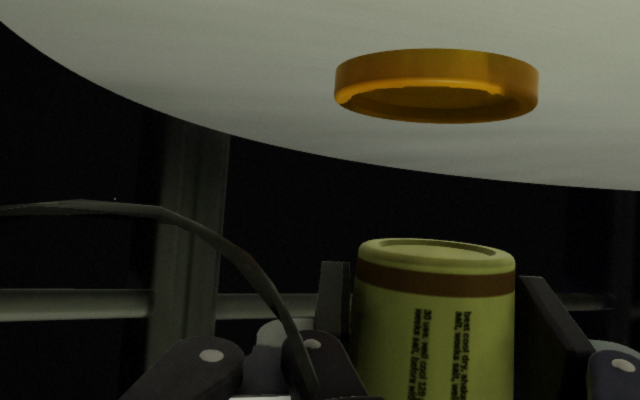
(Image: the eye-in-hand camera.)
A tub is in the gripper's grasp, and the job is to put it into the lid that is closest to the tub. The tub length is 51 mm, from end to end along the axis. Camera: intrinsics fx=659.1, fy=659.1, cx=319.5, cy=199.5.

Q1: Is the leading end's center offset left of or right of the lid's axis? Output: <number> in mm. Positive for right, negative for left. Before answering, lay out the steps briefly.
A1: Leading end at (435, 247), lid at (433, 105)
Gap along the axis ≈ 35.8 mm
Pushed straight in, it lands at (444, 102)
Its miss has a component of 11.2 px right
Scale that way ≈ 4.05 px/mm
Offset = 11.2 / 4.05 = 2.8 mm
Answer: 2.8
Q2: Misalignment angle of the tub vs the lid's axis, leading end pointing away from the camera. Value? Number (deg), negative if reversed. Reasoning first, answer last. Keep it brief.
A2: If it were straight, the tub would be seen about 90° from end-on
It's seen about 97° from end-on
Its tail end leans 97 - 90 = 7° farther from the camera, so its leading end points closer to the camera
Answer: -7
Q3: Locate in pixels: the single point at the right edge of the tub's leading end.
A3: (515, 253)
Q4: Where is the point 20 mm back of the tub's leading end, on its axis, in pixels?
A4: (430, 327)
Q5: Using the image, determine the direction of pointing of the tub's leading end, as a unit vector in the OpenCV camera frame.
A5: [0.05, -1.00, -0.07]
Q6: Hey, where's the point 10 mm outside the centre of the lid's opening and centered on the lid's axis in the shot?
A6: (430, 144)
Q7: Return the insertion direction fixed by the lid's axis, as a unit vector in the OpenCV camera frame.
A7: [0.07, -1.00, 0.06]
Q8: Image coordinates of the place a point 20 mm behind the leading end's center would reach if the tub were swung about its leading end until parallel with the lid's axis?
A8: (430, 329)
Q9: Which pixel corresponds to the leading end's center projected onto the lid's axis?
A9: (424, 246)
